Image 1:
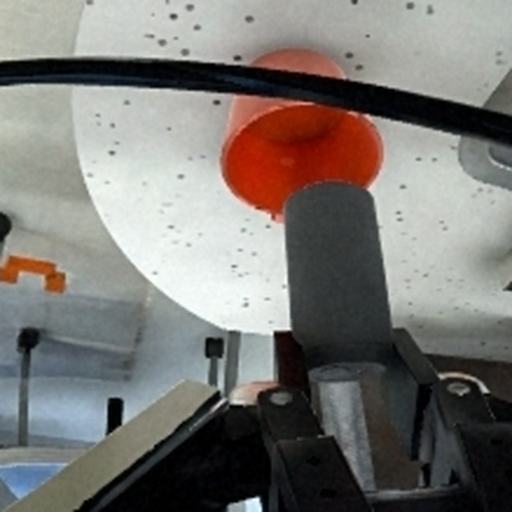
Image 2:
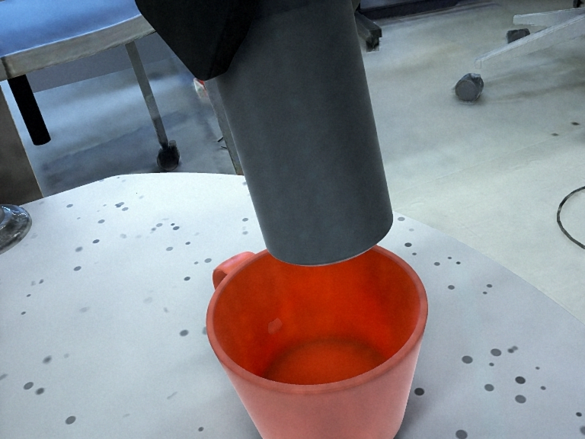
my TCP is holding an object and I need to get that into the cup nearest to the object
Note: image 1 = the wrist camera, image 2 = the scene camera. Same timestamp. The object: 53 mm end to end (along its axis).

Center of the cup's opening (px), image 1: (303, 164)
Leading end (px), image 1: (328, 201)
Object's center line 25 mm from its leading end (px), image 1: (336, 277)
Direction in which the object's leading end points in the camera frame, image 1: [-0.03, -0.92, 0.38]
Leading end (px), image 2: (330, 236)
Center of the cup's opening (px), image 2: (314, 301)
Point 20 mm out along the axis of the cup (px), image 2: (306, 240)
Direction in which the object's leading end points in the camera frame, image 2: [0.24, 0.87, 0.43]
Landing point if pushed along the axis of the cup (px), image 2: (340, 331)
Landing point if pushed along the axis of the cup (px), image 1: (316, 137)
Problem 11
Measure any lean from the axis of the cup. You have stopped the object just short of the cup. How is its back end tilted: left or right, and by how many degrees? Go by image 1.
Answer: Left, 3°
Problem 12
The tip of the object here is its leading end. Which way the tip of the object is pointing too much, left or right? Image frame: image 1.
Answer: It points too much to the right.
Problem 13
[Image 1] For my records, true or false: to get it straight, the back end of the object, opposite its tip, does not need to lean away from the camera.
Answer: True
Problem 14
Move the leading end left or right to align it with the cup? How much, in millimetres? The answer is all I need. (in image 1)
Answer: 6.0 mm left
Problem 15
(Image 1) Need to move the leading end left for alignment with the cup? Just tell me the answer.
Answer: Yes
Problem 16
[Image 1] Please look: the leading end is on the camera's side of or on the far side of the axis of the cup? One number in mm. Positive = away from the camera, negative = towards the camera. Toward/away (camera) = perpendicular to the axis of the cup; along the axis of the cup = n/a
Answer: -11.5
